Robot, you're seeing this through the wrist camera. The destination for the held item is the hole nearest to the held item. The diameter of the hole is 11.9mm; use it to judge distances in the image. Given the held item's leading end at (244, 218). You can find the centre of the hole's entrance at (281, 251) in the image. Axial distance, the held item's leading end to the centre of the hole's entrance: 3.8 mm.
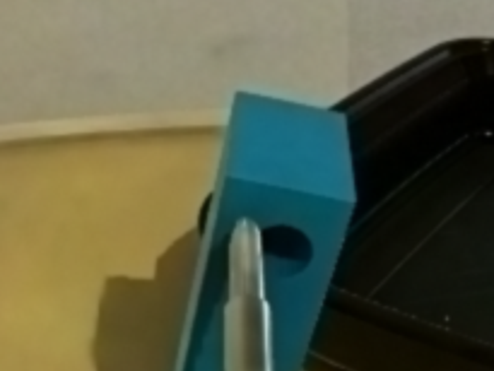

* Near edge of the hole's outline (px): (282, 224)
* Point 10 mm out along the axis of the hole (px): (280, 281)
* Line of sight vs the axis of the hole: 33 degrees
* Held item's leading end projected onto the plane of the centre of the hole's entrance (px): (245, 207)
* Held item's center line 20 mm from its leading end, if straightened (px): (239, 280)
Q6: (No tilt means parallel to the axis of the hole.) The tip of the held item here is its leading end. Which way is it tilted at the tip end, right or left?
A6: left
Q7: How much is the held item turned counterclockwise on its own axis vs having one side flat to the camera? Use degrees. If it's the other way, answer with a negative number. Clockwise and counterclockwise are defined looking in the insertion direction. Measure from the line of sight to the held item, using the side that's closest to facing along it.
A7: -18
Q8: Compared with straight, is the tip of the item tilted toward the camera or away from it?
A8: The tip is tilted 12° toward the camera.
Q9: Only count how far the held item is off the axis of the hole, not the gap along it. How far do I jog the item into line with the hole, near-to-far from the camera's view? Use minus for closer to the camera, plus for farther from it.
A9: +9 mm
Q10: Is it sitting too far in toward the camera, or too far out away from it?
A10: Too far in toward the camera
